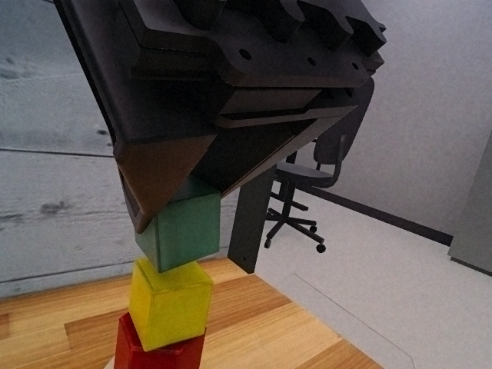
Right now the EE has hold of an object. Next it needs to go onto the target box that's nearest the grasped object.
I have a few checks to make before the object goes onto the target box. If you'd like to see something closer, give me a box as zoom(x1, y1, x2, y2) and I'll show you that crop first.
zoom(90, 190, 250, 350)
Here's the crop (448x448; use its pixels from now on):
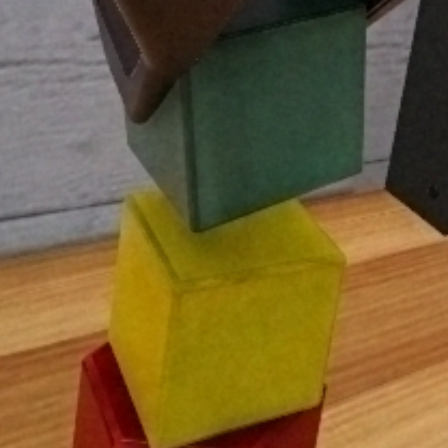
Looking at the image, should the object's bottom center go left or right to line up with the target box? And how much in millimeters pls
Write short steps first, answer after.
Bottom at (244, 160), target box at (235, 222)
Gap along the axis ≈ 11.3 mm
Pushed straight on, it lands at (234, 222)
Its miss has a component of 0.4 px left
Scale that way ≈ 6.1 px/mm
Offset = 0.4 / 6.1 = 0.1 mm
Answer: Right, 0.1 mm
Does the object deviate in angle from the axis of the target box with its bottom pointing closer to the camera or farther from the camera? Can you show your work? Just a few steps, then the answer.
If it were straight, the object would be seen about 64° from end-on
It's seen about 57° from end-on
Its upper end leans 64 - 57 = 7° closer to the camera, so its bottom points farther from the camera
Answer: Farther
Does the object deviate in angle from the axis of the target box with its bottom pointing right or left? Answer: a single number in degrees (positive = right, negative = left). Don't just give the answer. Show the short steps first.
Bottom at (244, 160)
20 mm back along its center line: (239, 51)
If it were straight, that would be at (261, 45)
The difference has a component of 20.4 px left
At about 6.48 px/mm, that's 20.4 / 6.48 = 3.1 mm
Its upper end leans asin(3.1 / 20) = 9° that way, so its bottom points right
Answer: 9
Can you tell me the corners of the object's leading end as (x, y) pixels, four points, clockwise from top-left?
(125, 147), (282, 101), (366, 174), (192, 239)
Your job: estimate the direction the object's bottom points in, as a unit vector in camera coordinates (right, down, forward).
[-0.05, 0.93, 0.36]
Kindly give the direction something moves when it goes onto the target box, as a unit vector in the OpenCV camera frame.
[-0.19, 0.96, 0.20]
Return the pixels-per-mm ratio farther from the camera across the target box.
3.1
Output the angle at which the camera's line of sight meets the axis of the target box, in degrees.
60 degrees
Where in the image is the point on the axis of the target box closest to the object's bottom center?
(244, 160)
